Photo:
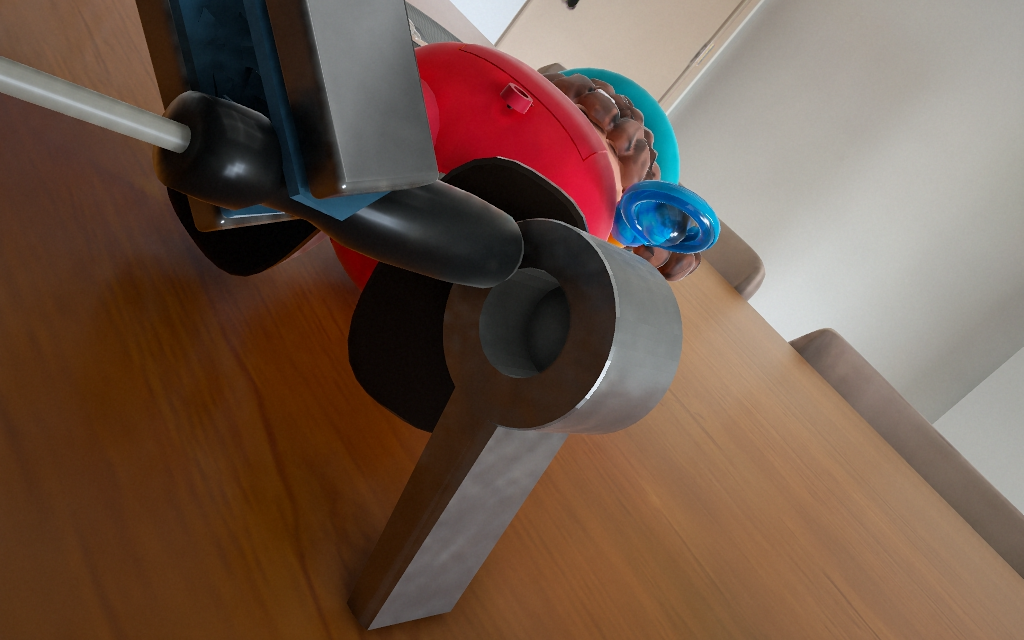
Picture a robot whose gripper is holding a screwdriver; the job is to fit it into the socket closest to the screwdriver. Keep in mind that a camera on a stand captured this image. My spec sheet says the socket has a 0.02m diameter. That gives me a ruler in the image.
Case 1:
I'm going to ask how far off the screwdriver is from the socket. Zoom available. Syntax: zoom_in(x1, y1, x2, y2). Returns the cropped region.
zoom_in(250, 80, 600, 430)
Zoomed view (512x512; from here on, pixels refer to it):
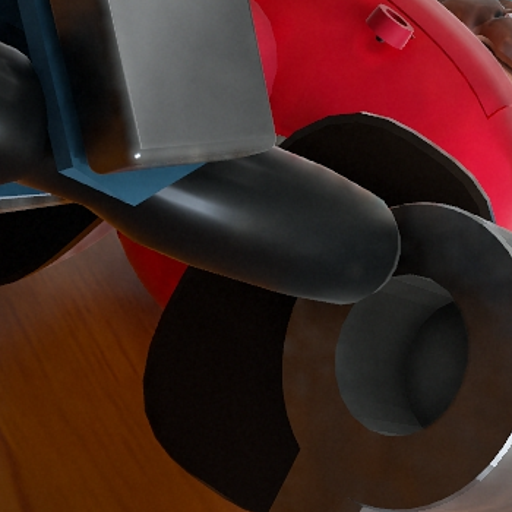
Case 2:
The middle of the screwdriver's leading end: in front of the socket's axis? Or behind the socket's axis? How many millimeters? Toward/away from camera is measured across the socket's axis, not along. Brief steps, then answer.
Leading end at (366, 253), socket at (399, 354)
Gap along the axis ≈ 1.5 mm
Pushed straight in, it lands at (374, 256)
Its miss has a component of 52.0 px away from the viewer
Scale that way ≈ 6.33 px/mm
Offset = 52.0 / 6.33 = 8.2 mm
Answer: behind, 8.2 mm
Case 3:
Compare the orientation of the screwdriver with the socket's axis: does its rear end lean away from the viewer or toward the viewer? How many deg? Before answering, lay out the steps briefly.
Leading end at (366, 253)
50 mm back along its center line: (55, 141)
If it were straight, that would be at (44, 141)
The difference has a component of 10.6 px toward the viewer
At about 6.59 px/mm, that's 10.6 / 6.59 = 1.6 mm
Its rear end leans asin(1.6 / 50) = 2° that way, so its leading end points away from the viewer
Answer: toward, 2 degrees
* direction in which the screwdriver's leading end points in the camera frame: [0.56, 0.14, 0.82]
